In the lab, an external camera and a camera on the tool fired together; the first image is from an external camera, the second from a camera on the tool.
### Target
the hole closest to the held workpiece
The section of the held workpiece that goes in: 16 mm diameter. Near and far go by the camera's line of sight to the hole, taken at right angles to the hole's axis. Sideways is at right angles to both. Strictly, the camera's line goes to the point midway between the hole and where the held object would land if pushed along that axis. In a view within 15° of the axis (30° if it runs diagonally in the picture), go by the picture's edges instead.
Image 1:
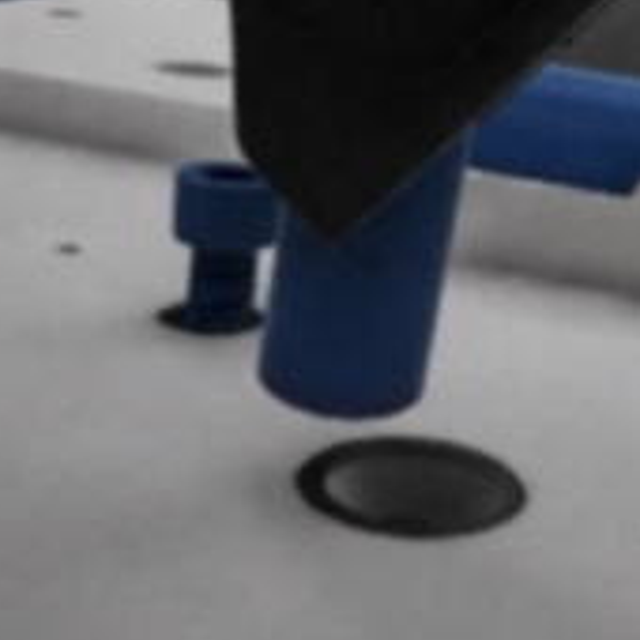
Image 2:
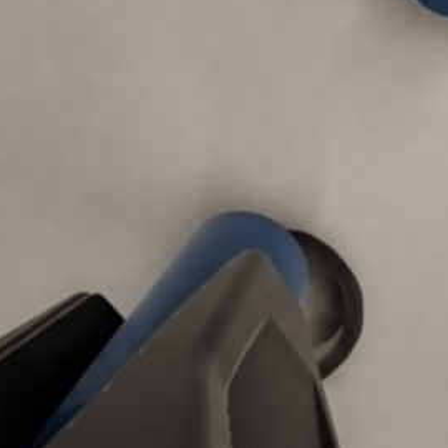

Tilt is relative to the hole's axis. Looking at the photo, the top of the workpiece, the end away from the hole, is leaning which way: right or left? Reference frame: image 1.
right
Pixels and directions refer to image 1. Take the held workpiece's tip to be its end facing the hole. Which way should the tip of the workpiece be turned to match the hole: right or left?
Right
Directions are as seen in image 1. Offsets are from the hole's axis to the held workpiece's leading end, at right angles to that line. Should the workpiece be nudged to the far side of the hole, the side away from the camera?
No
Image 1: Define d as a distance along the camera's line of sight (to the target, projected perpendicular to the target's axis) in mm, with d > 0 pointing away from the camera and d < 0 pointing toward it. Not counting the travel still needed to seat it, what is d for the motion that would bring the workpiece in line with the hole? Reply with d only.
-1.7
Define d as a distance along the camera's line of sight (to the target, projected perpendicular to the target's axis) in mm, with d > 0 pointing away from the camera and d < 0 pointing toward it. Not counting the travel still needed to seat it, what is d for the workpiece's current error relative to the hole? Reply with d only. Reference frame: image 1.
1.7
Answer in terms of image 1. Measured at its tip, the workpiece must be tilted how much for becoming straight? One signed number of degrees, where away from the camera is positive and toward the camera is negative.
-5°
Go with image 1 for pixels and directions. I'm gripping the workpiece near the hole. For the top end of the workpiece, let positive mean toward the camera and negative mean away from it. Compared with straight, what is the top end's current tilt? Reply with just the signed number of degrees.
5
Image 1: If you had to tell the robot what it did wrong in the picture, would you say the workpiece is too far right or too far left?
I'd say it's too far left.
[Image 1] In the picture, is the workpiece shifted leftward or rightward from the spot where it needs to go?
It's shifted leftward.
